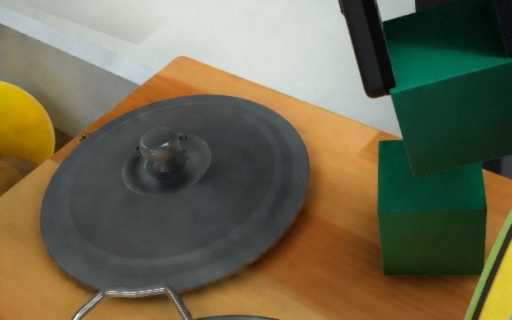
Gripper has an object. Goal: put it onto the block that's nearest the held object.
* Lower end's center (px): (460, 126)
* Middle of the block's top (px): (429, 172)
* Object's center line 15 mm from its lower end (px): (451, 84)
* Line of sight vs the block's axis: 45 degrees
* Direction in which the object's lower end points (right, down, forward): [0.33, 0.68, 0.66]
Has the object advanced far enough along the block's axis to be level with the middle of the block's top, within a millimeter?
No
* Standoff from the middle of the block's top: 18.3 mm
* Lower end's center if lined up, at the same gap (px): (428, 124)
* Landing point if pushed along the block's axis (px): (459, 175)
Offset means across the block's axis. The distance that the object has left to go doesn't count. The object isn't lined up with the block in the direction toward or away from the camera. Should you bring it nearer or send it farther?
Farther
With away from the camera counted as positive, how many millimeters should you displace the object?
1.0 mm
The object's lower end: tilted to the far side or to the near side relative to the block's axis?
Far side
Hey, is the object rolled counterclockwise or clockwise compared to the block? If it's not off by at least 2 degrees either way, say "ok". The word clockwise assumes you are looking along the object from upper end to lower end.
Counterclockwise
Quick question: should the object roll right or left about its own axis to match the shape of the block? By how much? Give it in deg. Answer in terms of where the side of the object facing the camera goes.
Left, 7 degrees
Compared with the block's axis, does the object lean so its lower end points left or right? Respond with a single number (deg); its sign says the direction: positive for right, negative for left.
9
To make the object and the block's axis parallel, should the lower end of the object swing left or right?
Left
